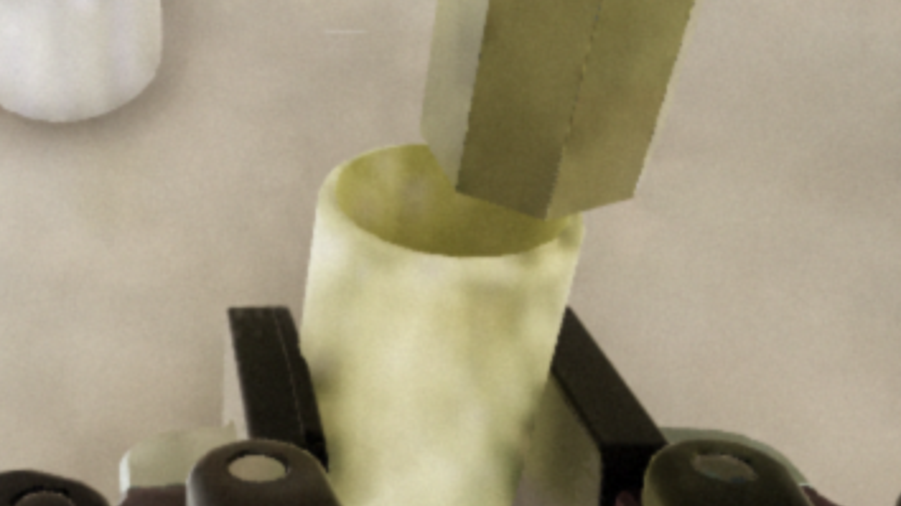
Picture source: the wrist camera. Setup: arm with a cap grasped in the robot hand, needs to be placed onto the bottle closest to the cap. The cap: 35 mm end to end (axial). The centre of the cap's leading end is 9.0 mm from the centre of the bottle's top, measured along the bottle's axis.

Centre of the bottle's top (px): (538, 136)
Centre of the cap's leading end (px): (451, 197)
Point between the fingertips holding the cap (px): (387, 383)
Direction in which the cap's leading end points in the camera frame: [-0.01, -0.82, -0.57]
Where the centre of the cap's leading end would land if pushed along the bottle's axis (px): (462, 128)
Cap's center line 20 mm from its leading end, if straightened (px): (428, 327)
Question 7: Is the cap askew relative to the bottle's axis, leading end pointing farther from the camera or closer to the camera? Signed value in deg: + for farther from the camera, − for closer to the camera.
17
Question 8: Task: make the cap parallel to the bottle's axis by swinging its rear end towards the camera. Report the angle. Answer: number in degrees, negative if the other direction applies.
-17
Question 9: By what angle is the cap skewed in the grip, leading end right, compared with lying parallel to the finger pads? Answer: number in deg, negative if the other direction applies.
1
